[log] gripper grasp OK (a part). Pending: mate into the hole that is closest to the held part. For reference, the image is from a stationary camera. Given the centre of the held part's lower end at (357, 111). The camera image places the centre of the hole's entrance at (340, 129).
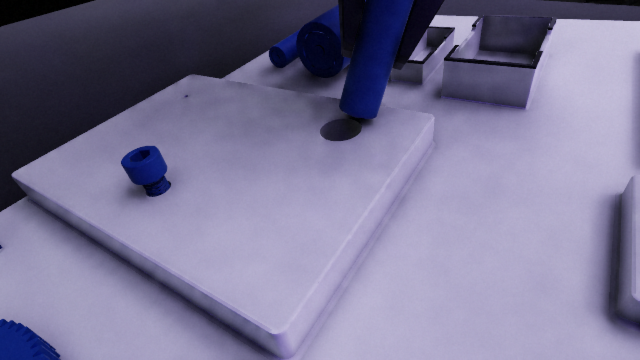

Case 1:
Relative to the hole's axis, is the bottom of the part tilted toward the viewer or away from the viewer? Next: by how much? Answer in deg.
9 degrees toward

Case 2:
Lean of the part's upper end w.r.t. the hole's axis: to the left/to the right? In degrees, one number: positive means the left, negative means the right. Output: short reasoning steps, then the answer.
Bottom at (357, 111)
30 mm back along its center line: (379, 35)
If it were straight, that would be at (351, 37)
The difference has a component of 28.4 px to the right
At about 2.79 px/mm, that's 28.4 / 2.79 = 10.2 mm
Its upper end leans asin(10.2 / 30) = 20° that way, so its bottom points to the left
Answer: -20

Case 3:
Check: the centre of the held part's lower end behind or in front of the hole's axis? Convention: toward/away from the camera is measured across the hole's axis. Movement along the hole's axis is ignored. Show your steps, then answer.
Bottom at (357, 111), hole at (340, 129)
Gap along the axis ≈ 3.7 mm
Pushed straight in, it lands at (358, 119)
Its miss has a component of 7.8 px away from the viewer
Scale that way ≈ 1.27 px/mm
Offset = 7.8 / 1.27 = 6.1 mm
Answer: behind
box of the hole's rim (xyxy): [320, 118, 361, 140]
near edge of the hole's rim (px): (341, 140)
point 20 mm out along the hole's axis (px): (335, 83)
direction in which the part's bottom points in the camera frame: [-0.21, 0.83, 0.51]
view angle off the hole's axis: 58 degrees
